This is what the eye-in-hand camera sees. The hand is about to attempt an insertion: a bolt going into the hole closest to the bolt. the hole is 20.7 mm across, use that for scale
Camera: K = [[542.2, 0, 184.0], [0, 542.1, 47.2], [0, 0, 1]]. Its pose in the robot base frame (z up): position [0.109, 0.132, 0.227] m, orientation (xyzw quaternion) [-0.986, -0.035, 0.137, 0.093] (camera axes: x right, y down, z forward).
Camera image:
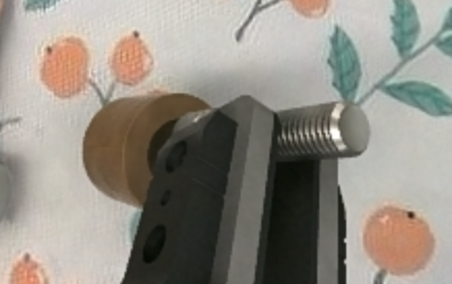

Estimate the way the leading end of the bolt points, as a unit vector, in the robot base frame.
[-0.72, -0.11, -0.69]
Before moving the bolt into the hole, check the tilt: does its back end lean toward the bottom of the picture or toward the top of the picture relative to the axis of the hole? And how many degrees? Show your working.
Leading end at [196, 144]
30 mm back along its center line: [277, 136]
If it were straight, that would be at [273, 152]
The difference has a component of 16.7 px toward the top of the picture
At about 5.14 px/mm, that's 16.7 / 5.14 = 3.2 mm
Its back end leans asin(3.2 / 30) = 6° that way, so its leading end points toward the bottom of the picture
Answer: Up, 6 degrees
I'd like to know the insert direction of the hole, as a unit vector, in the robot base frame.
[-0.70, 0.00, -0.71]
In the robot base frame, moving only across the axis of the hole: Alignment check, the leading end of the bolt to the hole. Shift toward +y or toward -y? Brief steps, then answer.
Move toward the bottom of the picture ≈ 3.1 mm, along [-0.02, -1.00, 0.02]
Move away from the viewer ≈ 9.0 mm, along [0.71, -0.02, -0.70]
y: 3.1 × -1.0 + 9.0 × -0.02 = -3.3 mm
Answer: -y
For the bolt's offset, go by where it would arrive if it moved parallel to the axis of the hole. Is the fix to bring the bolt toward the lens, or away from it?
Away from the lens, 9.0 mm.
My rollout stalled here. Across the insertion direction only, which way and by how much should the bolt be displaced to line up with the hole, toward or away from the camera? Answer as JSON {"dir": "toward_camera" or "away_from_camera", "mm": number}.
{"dir": "away_from_camera", "mm": 9.0}
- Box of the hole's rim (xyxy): [147, 118, 210, 191]
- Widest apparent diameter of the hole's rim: 73 px
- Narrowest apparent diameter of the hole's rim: 63 px
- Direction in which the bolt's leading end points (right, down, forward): [-0.52, 0.21, 0.83]
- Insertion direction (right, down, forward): [-0.48, 0.11, 0.87]
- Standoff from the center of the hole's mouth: 23.9 mm
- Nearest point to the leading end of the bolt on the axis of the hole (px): [225, 161]
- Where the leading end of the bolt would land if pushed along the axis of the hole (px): [153, 140]
